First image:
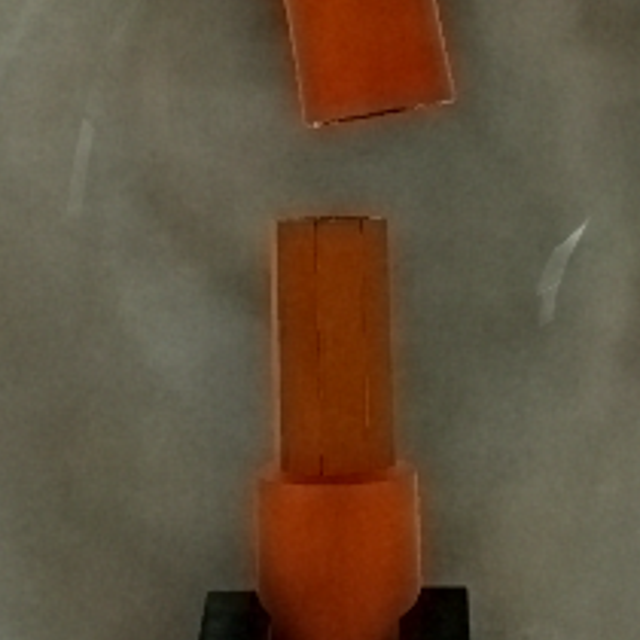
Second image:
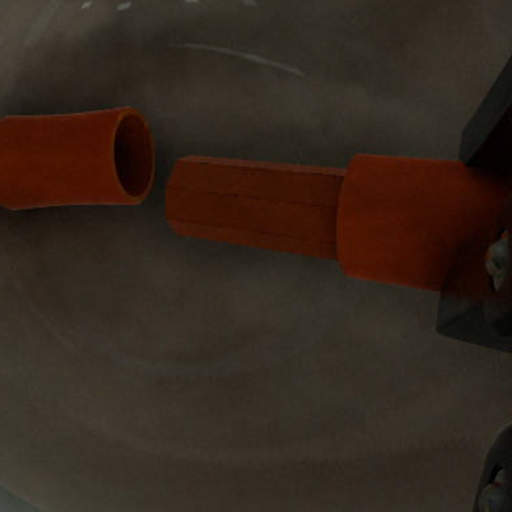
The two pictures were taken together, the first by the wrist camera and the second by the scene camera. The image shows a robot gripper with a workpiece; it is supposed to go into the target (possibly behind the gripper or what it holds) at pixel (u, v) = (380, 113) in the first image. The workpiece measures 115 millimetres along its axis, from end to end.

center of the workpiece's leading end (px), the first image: [328, 218]
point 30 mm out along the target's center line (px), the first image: [428, 383]
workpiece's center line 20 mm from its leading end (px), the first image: [333, 403]
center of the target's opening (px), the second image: [133, 155]
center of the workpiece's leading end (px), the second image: [183, 194]
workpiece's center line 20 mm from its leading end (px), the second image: [305, 209]
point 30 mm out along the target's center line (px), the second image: [306, 145]
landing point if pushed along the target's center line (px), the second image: [127, 196]
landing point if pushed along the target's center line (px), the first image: [312, 125]

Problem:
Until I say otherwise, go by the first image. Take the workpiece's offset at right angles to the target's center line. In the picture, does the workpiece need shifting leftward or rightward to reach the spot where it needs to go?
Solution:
It needs shifting rightward.

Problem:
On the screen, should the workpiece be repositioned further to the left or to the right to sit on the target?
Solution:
It should be repositioned further to the right.

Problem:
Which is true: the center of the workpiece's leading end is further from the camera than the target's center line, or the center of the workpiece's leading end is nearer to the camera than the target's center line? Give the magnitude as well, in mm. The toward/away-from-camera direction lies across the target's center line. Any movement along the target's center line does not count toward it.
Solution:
0.3 mm nearer

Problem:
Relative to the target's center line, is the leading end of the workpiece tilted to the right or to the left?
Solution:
right

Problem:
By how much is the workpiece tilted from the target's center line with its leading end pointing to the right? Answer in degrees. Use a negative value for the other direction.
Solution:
+8

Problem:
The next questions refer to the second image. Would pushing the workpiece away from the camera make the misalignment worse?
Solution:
No

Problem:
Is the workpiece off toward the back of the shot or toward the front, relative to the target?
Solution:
Toward the front
